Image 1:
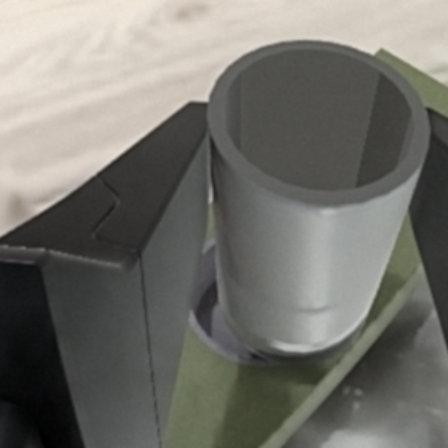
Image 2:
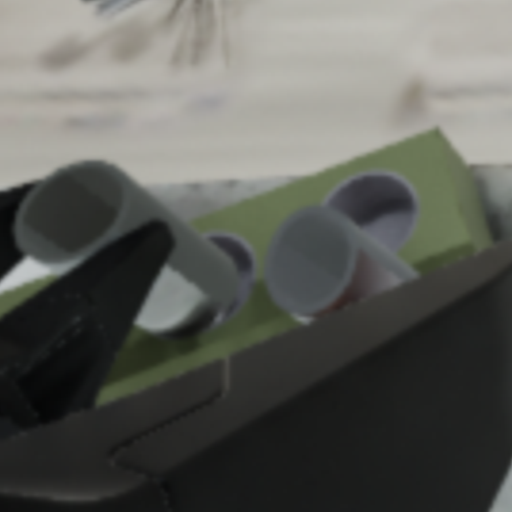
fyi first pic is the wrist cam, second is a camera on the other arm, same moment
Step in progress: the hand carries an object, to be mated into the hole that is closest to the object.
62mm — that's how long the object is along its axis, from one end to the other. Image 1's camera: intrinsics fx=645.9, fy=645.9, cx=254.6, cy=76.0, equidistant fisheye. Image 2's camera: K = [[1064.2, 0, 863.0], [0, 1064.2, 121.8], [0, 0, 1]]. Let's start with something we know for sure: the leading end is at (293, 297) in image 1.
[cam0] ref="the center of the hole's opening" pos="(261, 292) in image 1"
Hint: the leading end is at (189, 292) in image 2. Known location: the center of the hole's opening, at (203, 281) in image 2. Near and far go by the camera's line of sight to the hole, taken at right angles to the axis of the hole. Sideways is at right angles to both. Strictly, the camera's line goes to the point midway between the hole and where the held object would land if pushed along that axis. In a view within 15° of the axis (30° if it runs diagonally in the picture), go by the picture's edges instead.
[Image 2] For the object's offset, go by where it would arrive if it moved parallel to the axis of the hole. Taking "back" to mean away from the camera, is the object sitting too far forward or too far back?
too far forward
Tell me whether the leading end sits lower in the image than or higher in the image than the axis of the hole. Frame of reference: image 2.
Lower
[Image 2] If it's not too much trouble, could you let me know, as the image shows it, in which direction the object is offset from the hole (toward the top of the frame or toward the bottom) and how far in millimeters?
Toward the bottom of the frame, 5 mm
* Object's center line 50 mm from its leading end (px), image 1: (312, 163)
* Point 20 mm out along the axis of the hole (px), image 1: (262, 255)
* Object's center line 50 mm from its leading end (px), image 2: (99, 228)
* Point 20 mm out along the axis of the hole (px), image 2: (169, 260)
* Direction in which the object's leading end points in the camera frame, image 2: [0.01, 0.53, 0.85]
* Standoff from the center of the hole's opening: 10 mm
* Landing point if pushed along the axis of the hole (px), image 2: (206, 303)
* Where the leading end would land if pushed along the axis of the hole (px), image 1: (290, 314)
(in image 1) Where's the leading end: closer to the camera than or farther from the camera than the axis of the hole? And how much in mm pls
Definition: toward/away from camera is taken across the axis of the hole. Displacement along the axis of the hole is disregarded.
Closer, 5 mm
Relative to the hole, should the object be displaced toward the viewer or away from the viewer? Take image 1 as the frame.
Away from the viewer
